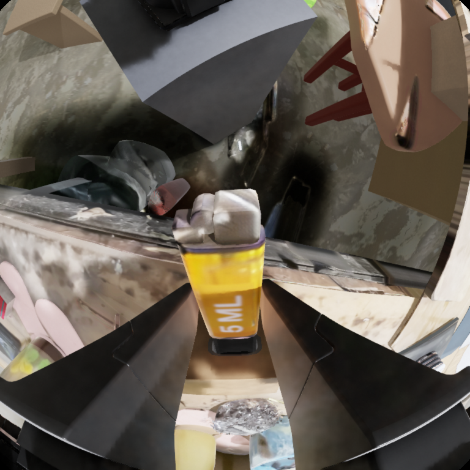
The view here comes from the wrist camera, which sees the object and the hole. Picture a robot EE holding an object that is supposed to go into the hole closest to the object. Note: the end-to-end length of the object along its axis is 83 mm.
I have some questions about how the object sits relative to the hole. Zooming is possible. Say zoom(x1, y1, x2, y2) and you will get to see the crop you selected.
zoom(60, 160, 350, 450)
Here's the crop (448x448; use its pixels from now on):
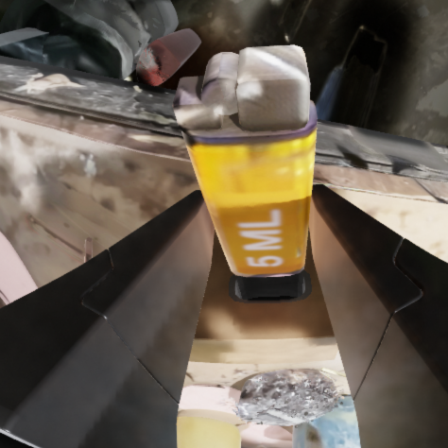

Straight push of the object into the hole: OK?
Not yet. Tilt the object's rear end 7° further from the camera, pivoting on its leading end. Then guide it straight in.

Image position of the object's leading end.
(267, 262)

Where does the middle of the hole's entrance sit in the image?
(269, 285)

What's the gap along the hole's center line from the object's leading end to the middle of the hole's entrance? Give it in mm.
18.9 mm

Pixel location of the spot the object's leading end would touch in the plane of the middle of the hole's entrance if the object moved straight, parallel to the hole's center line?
(270, 285)

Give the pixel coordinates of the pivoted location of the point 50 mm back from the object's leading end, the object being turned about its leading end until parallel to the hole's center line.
(255, 161)

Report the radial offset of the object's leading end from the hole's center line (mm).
0.2 mm
